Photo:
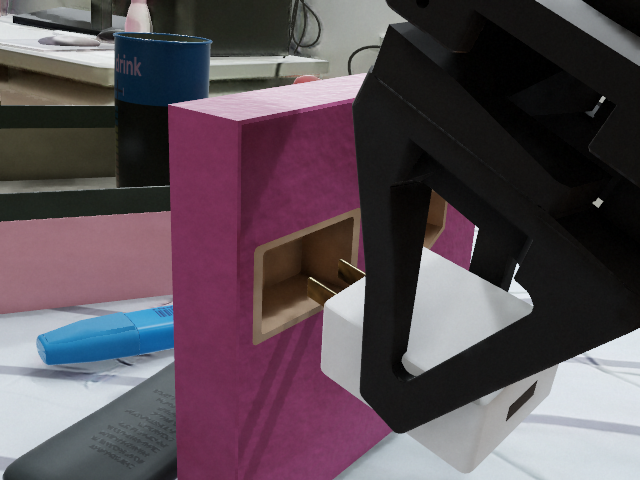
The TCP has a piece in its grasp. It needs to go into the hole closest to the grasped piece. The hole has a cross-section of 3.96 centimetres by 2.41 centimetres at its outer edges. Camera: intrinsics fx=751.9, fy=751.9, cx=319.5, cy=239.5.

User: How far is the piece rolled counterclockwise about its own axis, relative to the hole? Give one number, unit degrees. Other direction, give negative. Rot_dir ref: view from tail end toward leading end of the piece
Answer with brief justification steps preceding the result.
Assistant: Across its leading end, its midline runs from (306, 287) to (340, 266)
Matched to the hole, that would run from (307, 283) to (340, 270)
So it's rolled about 11° counterclockwise
=> 11
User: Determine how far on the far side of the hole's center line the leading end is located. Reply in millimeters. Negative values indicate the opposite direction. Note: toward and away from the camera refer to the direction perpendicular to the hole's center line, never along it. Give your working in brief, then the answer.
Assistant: Leading end at (324, 276), hole at (310, 272)
Gap along the axis ≈ 1.5 mm
Pushed straight in, it lands at (320, 275)
Its miss has a component of 10.2 px away from the camera
Scale that way ≈ 1.97 px/mm
Offset = 10.2 / 1.97 = 5.2 mm
=> 5.2
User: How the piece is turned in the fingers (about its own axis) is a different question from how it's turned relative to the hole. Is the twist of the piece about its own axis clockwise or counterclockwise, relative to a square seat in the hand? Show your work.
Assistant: Across its leading end, its midline runs from (306, 287) to (340, 266)
Square in the fingers, that would run from (307, 281) to (339, 272)
So it's rolled about 16° counterclockwise
=> counterclockwise
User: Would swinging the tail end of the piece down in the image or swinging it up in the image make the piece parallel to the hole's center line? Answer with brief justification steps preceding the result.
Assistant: Leading end at (324, 276)
50 mm back along its center line: (469, 367)
If it were straight, that would be at (483, 334)
The difference has a component of 35.7 px down in the image
At about 4.04 px/mm, that's 35.7 / 4.04 = 8.8 mm
Its tail end leans asin(8.8 / 50) = 10° that way, so its leading end points up in the image
=> up
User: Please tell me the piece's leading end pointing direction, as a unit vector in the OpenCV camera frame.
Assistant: [-0.72, -0.42, 0.56]
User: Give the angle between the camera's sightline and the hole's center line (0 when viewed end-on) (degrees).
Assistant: 56°
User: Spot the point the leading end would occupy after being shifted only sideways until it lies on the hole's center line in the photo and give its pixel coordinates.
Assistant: (314, 274)
